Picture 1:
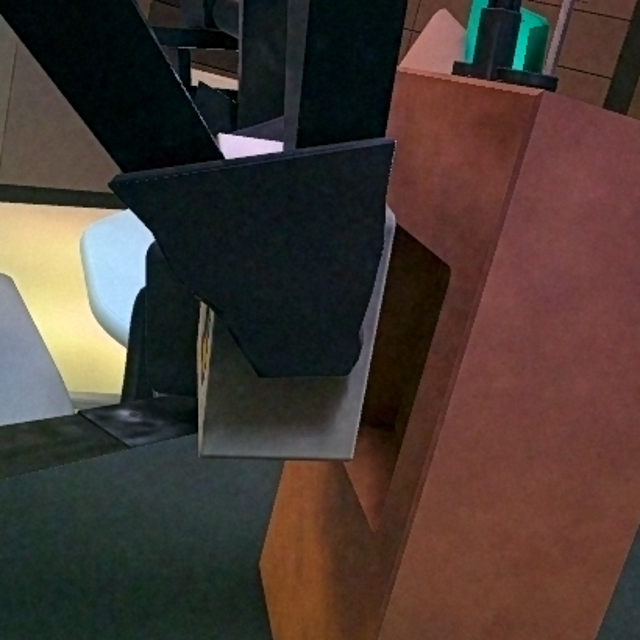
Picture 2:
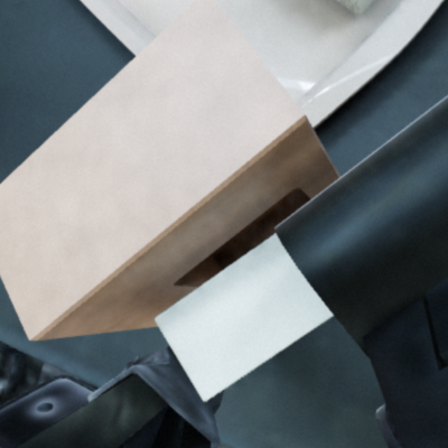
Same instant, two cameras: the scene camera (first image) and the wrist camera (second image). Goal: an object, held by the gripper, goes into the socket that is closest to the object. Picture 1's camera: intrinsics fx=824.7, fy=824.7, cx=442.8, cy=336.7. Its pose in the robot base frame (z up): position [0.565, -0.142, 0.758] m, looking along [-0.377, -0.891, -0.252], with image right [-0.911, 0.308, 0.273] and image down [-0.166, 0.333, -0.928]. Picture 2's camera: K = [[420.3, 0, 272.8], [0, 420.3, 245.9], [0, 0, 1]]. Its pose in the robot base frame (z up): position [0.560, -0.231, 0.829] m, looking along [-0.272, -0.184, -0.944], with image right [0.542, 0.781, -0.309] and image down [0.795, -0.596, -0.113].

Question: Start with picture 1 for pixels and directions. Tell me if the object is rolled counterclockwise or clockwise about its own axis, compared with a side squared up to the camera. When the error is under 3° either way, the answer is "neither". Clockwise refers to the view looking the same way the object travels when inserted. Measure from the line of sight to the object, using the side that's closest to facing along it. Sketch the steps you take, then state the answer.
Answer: Across its leading end, its midline runs from [335, 402] to [372, 179]
Square to the camera, that would run from [343, 417] to [362, 176]
So it's rolled about 22° clockwise
Answer: Clockwise

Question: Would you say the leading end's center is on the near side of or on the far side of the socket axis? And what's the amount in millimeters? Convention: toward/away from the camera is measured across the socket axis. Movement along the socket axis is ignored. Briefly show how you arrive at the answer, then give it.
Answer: Picture 1: leading end at [352, 297], socket at [377, 356]
Picture 2: leading end at [239, 272], socket at [260, 246]
Let g be the gap along the axis, d the offset away from picture 1's camera, and s the offset downward in picture 1
s ≈ -8.3 mm
In picture 1 it looks 5.3 mm out along the axis: 0.95 g + 0.31 d + 0.01 s = 5.3
In picture 2 it looks -8.2 mm across the axis (right is positive): -0.88 d + 0.48 s = -8.2
Solving: g = 4.1 mm, d = 4.8 mm
Answer: 4.8 mm to the far side

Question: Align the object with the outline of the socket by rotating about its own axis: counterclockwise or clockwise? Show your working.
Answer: Across its leading end, its midline runs from [335, 402] to [372, 179]
Matched to the socket, that would run from [336, 407] to [370, 177]
So it's rolled about 6° clockwise
Answer: Counterclockwise

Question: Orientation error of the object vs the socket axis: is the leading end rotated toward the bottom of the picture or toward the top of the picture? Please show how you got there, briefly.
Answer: Leading end at [352, 297]
10 mm back along its center line: [288, 291]
If it were straight, that would be at [289, 285]
The difference has a component of 6.7 px toward the bottom of the picture
At about 6.63 px/mm, that's 6.7 / 6.63 = 1.0 mm
Its tail end leans asin(1.0 / 10) = 6° that way, so its leading end points toward the top of the picture
Answer: Up

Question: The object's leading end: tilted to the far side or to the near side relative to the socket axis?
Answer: Near side

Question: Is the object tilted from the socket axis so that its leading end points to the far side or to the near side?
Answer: Near side

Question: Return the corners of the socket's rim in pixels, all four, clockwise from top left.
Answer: [379, 208], [453, 268], [374, 537], [324, 418]

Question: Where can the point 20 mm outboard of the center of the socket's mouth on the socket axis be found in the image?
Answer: [245, 334]

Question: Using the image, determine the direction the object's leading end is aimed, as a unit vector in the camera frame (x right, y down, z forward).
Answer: [0.94, 0.07, 0.32]

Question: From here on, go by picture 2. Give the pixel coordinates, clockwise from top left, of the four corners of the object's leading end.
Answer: [150, 318], [288, 221], [304, 238], [205, 307]

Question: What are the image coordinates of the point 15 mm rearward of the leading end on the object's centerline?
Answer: [271, 321]

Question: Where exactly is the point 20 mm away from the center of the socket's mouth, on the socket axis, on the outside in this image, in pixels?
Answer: [301, 307]

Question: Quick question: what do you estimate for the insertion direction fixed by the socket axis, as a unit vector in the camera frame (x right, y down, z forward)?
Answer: [-0.54, -0.79, 0.27]

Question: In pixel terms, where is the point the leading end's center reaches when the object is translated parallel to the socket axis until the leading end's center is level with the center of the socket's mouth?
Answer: [231, 259]

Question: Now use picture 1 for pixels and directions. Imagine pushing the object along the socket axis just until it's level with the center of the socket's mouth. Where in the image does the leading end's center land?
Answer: [377, 302]

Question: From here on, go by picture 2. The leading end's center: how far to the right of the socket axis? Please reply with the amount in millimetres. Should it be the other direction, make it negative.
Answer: -8.4
